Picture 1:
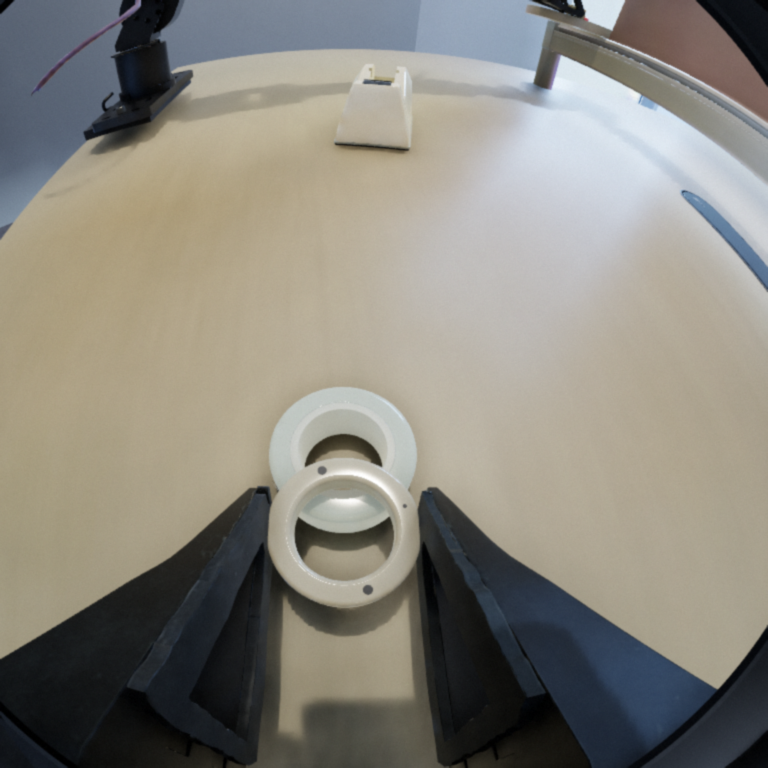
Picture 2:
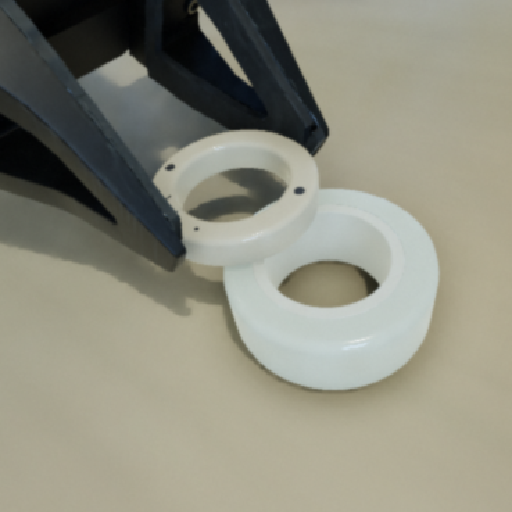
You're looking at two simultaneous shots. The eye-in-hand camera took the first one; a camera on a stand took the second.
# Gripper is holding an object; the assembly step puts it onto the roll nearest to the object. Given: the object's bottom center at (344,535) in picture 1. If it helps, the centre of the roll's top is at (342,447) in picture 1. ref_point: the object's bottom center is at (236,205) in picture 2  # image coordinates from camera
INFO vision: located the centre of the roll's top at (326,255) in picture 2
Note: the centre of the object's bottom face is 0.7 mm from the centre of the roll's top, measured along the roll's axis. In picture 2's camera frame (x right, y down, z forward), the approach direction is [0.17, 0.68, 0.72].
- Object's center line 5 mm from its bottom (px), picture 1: (343,531)
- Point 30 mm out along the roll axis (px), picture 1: (340,392)
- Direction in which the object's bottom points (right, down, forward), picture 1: [-0.07, 0.56, 0.82]
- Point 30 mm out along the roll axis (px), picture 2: (319,134)
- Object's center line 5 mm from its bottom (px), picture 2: (233,189)
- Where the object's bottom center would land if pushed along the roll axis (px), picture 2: (237,207)
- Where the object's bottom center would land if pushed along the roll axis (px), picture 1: (344,535)

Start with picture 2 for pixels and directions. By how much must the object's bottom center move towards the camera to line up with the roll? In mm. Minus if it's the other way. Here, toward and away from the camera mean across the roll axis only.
19.0

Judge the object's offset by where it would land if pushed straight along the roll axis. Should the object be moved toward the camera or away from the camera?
toward the camera

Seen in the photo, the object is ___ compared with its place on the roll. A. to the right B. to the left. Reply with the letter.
B

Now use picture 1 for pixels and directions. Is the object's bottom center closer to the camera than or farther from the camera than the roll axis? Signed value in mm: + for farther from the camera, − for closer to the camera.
-25.9
